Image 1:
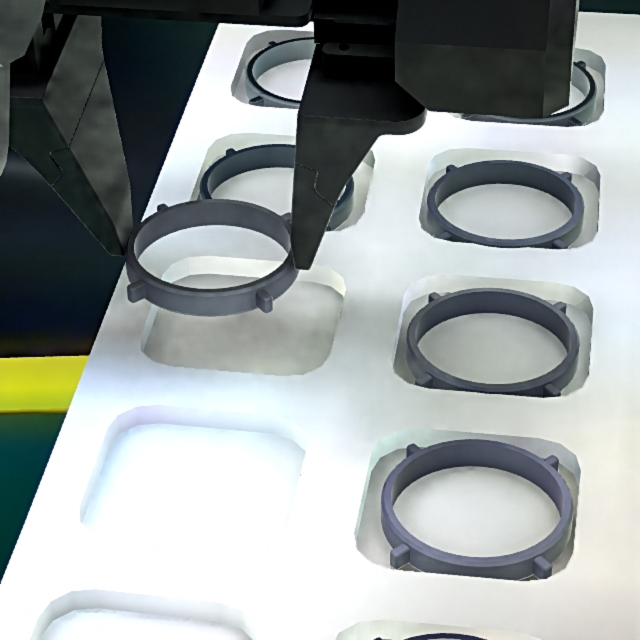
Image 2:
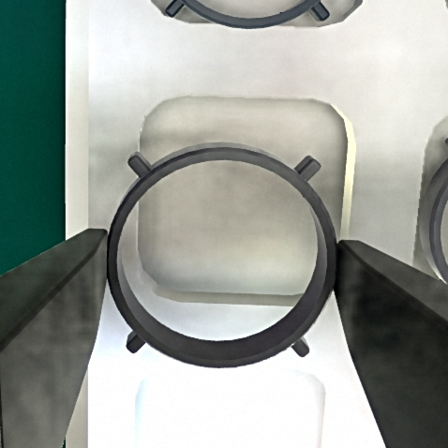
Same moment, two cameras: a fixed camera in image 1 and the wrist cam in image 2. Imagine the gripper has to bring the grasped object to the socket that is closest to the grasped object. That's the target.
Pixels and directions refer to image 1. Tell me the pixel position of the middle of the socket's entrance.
(244, 313)
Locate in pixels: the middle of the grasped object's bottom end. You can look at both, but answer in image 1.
(213, 267)
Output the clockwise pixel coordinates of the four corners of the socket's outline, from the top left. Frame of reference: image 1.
(170, 252), (351, 267), (324, 380), (129, 363)
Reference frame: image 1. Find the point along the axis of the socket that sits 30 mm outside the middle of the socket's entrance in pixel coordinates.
(241, 222)
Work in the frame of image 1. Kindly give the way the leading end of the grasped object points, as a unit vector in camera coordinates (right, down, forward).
[0.00, 0.81, 0.58]
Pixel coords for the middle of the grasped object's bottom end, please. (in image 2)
(219, 249)
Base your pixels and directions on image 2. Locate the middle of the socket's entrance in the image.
(243, 203)
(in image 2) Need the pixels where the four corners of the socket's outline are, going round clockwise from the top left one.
(138, 91), (360, 99), (342, 309), (133, 301)
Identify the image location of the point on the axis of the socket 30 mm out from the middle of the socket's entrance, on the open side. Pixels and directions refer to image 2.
(261, 249)
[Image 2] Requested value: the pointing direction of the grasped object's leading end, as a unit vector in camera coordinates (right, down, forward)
[0.00, -0.14, 0.99]
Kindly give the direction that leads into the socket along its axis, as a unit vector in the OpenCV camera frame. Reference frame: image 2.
[0.01, -0.15, 0.99]
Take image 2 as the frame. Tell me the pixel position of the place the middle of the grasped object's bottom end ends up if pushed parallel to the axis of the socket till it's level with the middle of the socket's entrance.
(213, 221)
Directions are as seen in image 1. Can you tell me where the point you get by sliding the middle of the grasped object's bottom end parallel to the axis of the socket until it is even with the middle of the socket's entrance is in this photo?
(215, 321)
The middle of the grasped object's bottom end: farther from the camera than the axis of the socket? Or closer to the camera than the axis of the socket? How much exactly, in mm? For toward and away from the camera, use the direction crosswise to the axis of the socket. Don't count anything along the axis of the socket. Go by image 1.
3 mm closer
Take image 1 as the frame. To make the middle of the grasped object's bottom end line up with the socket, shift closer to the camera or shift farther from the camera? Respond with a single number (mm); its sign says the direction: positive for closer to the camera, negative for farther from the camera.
-3
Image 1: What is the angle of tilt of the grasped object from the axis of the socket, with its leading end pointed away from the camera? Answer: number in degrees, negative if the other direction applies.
-0.3
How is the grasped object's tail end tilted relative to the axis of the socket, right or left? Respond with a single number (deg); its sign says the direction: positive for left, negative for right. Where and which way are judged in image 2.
-0.2
